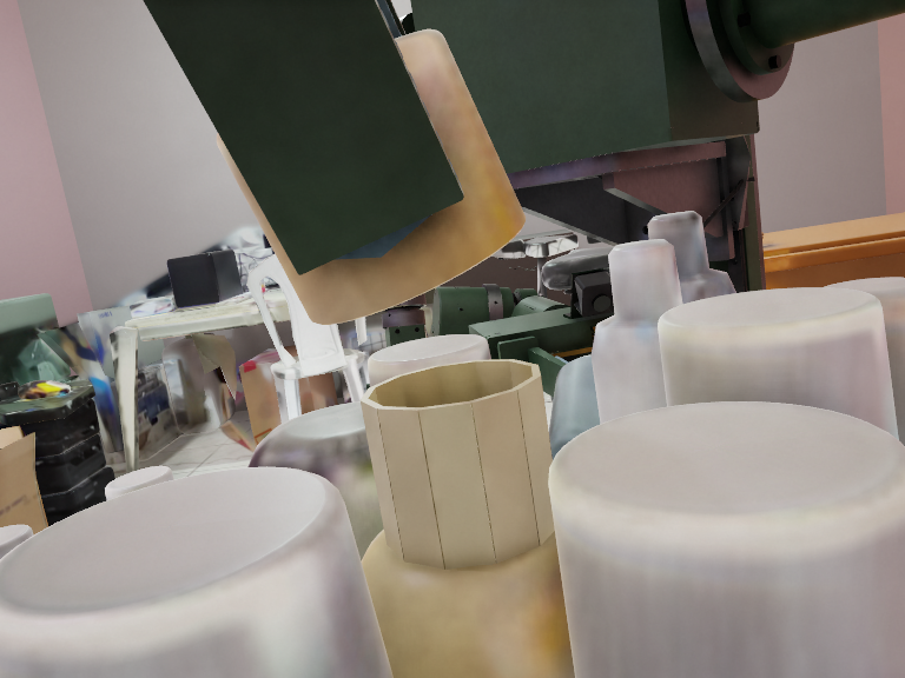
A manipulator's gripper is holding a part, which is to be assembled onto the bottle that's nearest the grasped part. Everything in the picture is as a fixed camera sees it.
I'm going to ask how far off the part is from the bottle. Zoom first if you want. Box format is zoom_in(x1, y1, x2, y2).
zoom_in(270, 190, 640, 560)
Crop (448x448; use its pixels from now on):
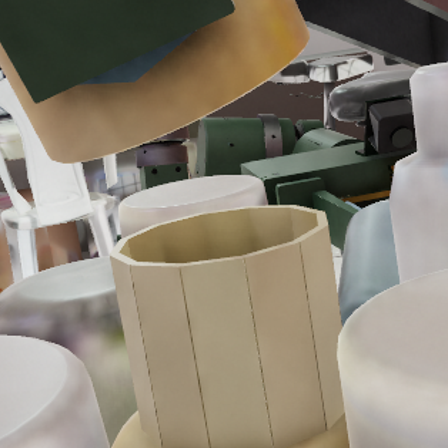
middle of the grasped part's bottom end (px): (179,94)
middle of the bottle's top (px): (219,232)
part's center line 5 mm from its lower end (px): (163,62)
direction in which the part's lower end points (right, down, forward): [0.41, 0.86, 0.30]
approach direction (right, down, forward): [0.15, 0.97, 0.17]
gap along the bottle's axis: 22 mm
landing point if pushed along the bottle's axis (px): (204,248)
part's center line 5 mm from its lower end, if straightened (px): (173,58)

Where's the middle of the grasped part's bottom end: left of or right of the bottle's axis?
left

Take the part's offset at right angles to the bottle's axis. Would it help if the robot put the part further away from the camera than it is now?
Yes

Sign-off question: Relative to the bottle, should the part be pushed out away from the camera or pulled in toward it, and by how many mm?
Out away from the camera, 8 mm

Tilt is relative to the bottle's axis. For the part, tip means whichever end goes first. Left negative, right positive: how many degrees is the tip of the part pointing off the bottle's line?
16°

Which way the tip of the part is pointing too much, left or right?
It points too much to the right.

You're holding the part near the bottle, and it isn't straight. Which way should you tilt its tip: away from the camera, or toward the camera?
toward

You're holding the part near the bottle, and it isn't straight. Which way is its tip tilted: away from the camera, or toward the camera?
away
